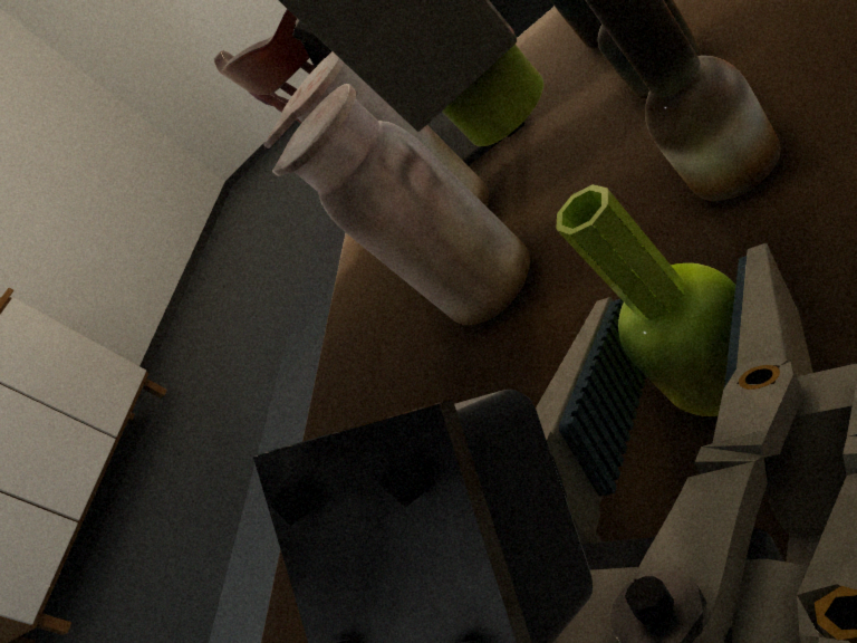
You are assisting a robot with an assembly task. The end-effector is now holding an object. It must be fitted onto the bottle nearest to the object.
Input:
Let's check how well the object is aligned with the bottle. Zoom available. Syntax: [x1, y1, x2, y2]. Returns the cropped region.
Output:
[430, 0, 690, 260]
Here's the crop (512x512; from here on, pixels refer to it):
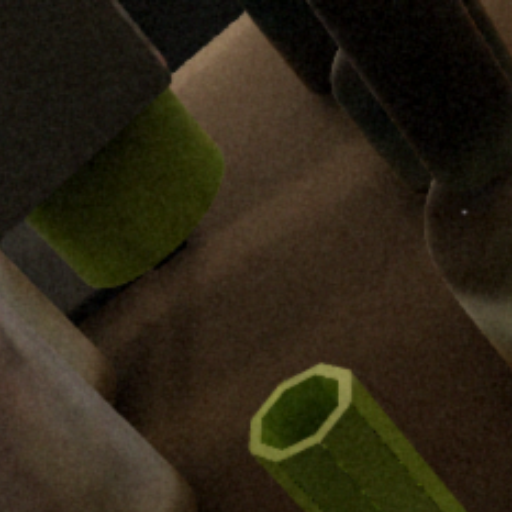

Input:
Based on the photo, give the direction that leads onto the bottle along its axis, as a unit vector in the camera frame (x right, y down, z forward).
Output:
[0.68, 0.53, 0.51]

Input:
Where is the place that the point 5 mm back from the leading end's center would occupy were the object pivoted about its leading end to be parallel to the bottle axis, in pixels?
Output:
[121, 183]

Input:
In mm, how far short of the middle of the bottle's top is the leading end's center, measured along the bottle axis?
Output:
26.5 mm

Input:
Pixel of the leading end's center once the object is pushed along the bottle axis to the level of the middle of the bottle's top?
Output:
[312, 401]

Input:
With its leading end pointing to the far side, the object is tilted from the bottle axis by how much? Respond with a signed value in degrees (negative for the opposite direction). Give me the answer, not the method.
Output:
-1.1

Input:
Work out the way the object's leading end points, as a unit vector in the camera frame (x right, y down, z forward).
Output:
[0.69, 0.54, 0.49]

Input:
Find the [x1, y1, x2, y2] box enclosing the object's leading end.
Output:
[87, 152, 229, 292]

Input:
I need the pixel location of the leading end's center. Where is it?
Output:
[155, 222]

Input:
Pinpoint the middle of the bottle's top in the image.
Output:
[298, 411]

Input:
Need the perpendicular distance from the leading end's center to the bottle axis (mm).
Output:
1.8 mm
